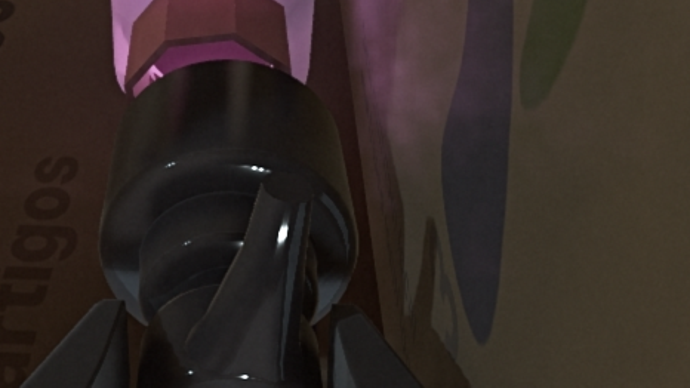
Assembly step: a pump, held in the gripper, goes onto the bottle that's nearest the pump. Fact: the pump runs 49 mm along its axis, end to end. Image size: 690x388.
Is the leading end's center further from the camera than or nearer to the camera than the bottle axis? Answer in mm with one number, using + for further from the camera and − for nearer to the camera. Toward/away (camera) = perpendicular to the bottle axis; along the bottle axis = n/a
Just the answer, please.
0
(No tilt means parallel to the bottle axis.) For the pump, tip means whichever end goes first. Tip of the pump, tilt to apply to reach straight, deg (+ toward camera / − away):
3.5°
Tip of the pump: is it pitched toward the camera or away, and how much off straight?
Away, 3.5°
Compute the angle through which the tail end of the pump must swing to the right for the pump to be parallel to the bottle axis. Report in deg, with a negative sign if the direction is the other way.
0.3
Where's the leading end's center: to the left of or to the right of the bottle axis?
right
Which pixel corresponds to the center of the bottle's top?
[211, 106]
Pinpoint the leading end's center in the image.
[227, 156]
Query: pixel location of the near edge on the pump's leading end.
[226, 59]
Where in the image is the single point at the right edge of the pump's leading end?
[340, 156]
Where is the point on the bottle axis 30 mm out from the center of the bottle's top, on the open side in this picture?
[210, 240]
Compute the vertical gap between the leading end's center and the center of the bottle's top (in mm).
12
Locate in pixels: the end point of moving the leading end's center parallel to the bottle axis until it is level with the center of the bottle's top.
[226, 108]
